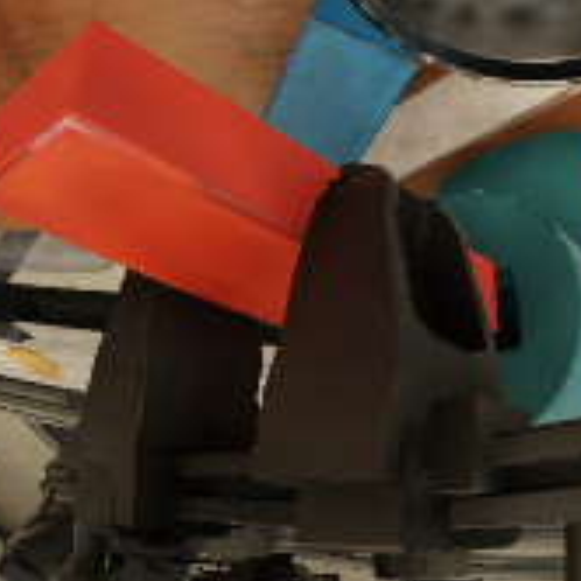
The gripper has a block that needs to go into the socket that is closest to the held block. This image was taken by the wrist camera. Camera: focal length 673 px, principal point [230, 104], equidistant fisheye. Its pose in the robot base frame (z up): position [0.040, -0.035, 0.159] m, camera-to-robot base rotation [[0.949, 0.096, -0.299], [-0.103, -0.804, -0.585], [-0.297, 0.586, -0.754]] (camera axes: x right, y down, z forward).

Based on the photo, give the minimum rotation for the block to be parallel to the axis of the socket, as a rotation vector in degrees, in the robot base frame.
[3, 4, -4]
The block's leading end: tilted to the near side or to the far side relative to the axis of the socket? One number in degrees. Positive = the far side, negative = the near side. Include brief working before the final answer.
Leading end at [434, 314]
50 mm back along its center line: [249, 229]
If it were straight, that would be at [267, 245]
The difference has a component of 24.5 px to the far side
At about 4.72 px/mm, that's 24.5 / 4.72 = 5.2 mm
Its rear end leans asin(5.2 / 50) = 6° that way, so its leading end points to the near side
Answer: -6
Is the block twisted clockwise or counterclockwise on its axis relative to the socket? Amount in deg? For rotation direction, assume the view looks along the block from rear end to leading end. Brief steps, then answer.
Across its leading end, its midline runs from [432, 281] to [435, 349]
Matched to the socket, that would run from [433, 281] to [434, 349]
So it's rolled about 1° counterclockwise
Answer: 1° counterclockwise
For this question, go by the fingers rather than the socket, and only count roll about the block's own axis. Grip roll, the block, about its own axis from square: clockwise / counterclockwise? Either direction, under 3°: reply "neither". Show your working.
Across its leading end, its midline runs from [432, 281] to [435, 349]
Square in the fingers, that would run from [432, 281] to [435, 349]
So it's rolled about 0°
Answer: neither
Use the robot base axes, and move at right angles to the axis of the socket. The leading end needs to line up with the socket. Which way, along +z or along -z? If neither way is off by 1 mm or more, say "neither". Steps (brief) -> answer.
Move toward the bottom of the picture ≈ 0.3 mm, along [-0.25, -0.58, 0.77]
Move to the far side ≈ 0.1 mm, along [-0.82, -0.30, -0.49]
z: 0.3 × 0.77 + 0.1 × -0.49 = 0.2 mm
Answer: neither
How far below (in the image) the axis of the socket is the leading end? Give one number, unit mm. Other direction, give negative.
-0.3
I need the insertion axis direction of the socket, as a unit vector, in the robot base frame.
[0.52, -0.75, -0.40]
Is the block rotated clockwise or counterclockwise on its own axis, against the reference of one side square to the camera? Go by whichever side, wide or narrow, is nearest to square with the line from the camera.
counterclockwise
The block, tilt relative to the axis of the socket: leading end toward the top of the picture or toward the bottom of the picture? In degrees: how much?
1° down
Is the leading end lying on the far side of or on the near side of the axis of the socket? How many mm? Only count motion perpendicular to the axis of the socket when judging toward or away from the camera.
0.1 mm to the near side
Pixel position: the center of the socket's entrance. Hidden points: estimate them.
[448, 322]
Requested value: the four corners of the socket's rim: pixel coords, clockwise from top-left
[383, 298], [513, 265], [522, 347], [386, 373]
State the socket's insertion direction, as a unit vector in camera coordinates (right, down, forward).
[0.69, 0.42, 0.59]
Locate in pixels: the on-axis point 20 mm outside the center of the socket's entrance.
[399, 302]
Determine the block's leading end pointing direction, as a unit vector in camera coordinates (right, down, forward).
[0.74, 0.45, 0.50]
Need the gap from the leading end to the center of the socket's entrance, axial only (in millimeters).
6.8
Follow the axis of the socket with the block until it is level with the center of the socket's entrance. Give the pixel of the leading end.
[449, 321]
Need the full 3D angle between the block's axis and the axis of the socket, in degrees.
6
